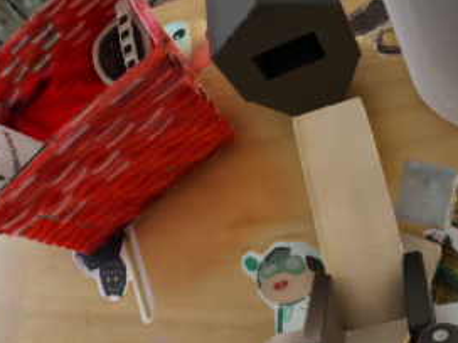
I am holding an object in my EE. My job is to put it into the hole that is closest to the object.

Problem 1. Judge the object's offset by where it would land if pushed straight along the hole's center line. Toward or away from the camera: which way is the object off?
Away from the camera
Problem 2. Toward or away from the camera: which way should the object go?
Toward the camera
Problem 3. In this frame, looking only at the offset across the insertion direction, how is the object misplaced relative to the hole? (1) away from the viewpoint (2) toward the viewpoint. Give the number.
1
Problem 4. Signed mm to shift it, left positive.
9 mm
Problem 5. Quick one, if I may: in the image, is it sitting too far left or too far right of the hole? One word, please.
right
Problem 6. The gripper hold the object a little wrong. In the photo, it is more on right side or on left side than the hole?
Right side
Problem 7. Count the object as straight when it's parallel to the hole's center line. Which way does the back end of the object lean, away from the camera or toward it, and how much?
Away from the camera, 12 degrees.
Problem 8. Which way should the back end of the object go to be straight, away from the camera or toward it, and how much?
Toward the camera, 12 degrees.
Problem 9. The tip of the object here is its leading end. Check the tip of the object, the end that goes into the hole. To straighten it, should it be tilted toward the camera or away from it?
Away from it
